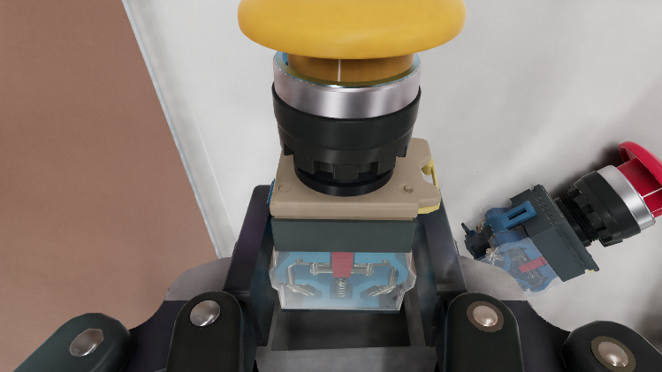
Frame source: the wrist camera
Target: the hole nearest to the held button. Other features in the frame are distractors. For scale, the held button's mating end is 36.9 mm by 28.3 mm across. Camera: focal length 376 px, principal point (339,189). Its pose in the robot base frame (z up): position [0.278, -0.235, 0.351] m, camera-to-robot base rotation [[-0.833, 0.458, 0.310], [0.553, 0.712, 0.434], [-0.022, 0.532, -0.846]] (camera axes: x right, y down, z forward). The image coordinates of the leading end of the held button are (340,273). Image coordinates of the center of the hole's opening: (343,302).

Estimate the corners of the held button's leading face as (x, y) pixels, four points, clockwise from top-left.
(292,238), (388,239), (398,316), (282,314)
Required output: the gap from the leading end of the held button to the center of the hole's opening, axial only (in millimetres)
9.3 mm
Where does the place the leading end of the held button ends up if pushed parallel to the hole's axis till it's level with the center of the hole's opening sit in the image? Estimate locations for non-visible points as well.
(343,295)
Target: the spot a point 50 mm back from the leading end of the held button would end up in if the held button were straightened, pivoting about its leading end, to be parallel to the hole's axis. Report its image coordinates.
(320,118)
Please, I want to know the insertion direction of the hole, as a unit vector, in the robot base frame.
[0.47, 0.88, 0.00]
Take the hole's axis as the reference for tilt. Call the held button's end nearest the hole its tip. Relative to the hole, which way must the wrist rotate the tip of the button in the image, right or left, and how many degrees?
Right, 6 degrees
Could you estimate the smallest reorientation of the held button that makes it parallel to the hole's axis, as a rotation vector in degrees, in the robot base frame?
[7, -4, 7]
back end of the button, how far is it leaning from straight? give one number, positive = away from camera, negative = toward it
-9°
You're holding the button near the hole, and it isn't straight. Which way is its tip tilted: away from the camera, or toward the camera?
away
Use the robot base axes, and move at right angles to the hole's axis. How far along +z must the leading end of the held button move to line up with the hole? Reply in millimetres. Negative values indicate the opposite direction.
3.2
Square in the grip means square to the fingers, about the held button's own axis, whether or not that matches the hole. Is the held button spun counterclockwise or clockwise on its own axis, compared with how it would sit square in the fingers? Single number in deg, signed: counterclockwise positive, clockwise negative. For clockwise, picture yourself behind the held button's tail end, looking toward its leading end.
1
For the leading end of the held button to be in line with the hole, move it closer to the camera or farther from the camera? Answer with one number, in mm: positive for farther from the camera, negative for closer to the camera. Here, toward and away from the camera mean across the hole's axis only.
-3.2
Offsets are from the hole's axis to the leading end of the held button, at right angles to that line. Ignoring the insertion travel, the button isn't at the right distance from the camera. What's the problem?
It's too far from the camera.
